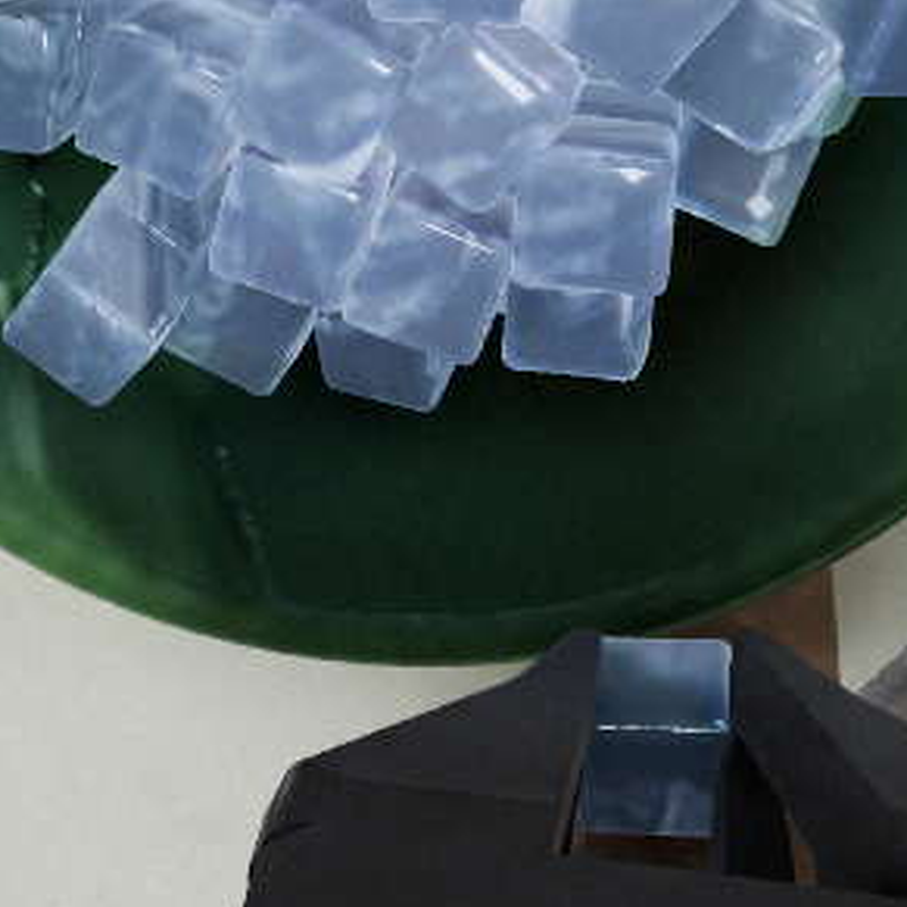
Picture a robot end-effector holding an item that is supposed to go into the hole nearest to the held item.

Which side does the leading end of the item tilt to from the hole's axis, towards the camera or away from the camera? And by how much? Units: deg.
Away, 4°
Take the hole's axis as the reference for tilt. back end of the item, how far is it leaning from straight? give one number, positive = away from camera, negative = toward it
-4°
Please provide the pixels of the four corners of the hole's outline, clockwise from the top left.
(584, 746), (735, 755), (733, 856), (571, 846)
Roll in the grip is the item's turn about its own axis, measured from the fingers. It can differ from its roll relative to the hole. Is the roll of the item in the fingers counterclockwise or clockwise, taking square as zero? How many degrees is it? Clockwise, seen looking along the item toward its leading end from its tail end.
0°
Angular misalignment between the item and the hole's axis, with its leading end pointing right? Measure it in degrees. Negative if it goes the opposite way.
2
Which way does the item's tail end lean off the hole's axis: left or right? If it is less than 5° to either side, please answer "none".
none
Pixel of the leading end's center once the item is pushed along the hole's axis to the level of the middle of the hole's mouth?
(656, 800)
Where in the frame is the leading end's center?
(656, 788)
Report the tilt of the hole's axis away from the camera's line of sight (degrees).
49°
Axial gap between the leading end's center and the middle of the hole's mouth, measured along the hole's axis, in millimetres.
2 mm
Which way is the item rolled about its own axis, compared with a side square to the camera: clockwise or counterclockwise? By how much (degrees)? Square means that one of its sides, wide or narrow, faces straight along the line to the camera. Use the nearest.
Clockwise, 2°
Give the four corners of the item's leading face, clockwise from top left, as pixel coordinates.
(587, 737), (731, 741), (729, 844), (577, 838)
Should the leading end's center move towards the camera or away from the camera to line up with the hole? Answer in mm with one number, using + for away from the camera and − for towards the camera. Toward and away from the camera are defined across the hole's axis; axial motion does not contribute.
0
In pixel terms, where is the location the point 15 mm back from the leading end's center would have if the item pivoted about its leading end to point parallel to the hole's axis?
(660, 692)
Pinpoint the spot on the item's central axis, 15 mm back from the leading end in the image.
(657, 698)
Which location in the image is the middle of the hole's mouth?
(656, 799)
